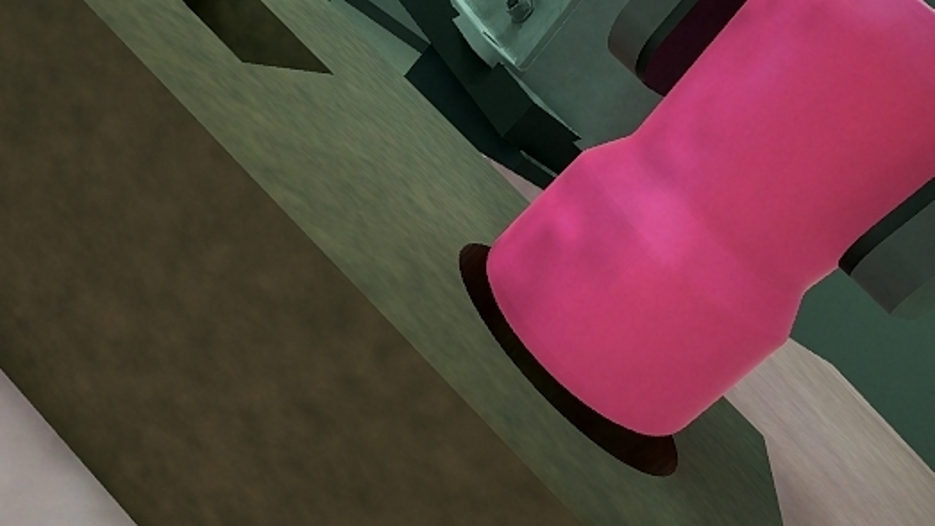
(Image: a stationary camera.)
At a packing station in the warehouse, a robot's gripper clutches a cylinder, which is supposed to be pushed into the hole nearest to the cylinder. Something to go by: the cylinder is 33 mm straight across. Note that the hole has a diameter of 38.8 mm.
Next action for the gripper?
Tilt the cylinder's tail end 5 degrees to the far side, pivoting on its leading end. Then guide it straight in.
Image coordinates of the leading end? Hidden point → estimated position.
[577, 339]
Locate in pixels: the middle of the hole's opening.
[569, 351]
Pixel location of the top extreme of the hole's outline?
[469, 243]
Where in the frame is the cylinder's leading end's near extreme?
[540, 372]
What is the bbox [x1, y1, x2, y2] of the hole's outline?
[458, 243, 677, 476]
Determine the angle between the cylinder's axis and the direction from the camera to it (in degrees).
70 degrees
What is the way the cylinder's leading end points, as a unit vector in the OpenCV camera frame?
[-0.57, 0.66, 0.49]
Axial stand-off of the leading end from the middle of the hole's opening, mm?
2 mm
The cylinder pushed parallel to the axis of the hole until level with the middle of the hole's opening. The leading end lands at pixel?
[567, 348]
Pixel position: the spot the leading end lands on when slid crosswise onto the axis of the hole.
[579, 342]
